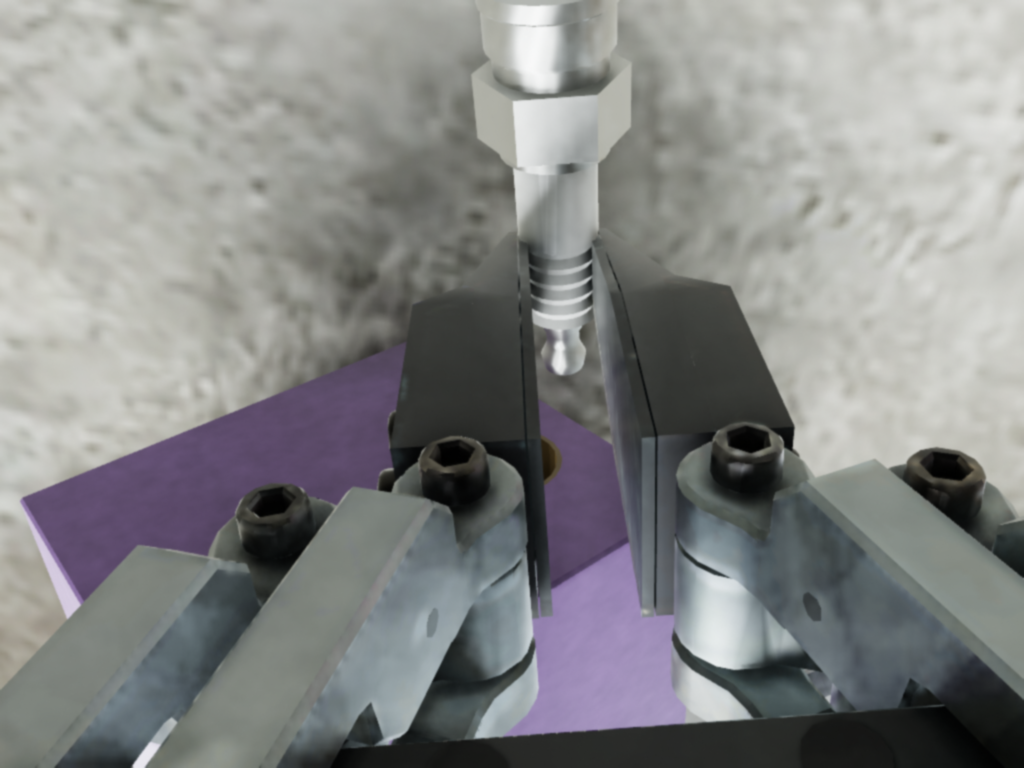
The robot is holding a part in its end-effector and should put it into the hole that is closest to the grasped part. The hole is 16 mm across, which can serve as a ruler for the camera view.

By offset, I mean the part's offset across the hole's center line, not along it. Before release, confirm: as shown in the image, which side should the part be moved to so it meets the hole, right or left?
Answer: Left
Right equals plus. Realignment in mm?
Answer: -9.5 mm
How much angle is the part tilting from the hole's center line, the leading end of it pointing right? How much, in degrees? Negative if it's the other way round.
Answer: 0.9
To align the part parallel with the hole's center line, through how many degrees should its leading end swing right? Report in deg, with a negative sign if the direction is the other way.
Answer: -0.9
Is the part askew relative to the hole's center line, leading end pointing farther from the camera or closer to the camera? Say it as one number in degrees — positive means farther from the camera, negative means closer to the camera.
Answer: 8.9
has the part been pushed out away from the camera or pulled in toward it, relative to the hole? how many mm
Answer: pulled in toward the camera, 2.6 mm
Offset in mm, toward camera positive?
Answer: 2.6 mm
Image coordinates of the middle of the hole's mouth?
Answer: [505, 461]
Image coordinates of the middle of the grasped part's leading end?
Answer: [564, 362]
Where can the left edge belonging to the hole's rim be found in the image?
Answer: [454, 463]
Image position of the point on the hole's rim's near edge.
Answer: [506, 493]
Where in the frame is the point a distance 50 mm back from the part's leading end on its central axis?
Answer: [548, 16]
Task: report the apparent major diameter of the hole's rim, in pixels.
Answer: 103 px
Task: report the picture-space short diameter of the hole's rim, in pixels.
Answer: 61 px
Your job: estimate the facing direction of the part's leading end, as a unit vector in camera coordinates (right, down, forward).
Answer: [0.07, 0.76, 0.65]
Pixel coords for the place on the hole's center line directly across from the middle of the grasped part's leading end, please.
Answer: [498, 357]
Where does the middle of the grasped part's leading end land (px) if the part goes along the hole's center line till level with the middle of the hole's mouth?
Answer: [567, 467]
